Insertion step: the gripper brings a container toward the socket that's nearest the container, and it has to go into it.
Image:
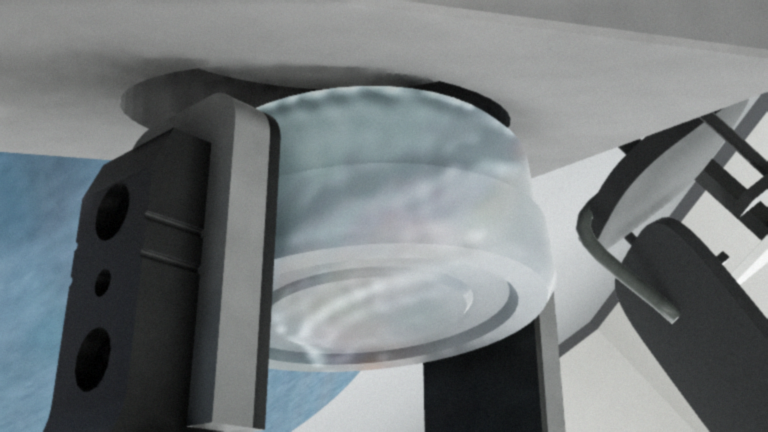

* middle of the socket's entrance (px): (318, 122)
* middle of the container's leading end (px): (355, 179)
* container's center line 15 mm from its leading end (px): (362, 272)
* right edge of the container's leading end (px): (519, 173)
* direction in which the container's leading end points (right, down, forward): [-0.08, -0.89, 0.44]
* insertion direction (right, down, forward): [0.03, -0.99, 0.13]
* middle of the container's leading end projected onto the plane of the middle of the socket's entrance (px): (356, 123)
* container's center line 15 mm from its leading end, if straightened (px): (351, 280)
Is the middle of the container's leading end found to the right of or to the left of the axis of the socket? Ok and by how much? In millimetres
5.8 mm right
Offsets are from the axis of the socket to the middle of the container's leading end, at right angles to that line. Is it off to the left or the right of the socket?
right
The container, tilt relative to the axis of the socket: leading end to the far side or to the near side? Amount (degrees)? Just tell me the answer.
19 deg to the far side
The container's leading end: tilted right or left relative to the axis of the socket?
left
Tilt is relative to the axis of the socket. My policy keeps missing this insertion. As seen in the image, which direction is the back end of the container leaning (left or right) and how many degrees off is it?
Right, 5 degrees
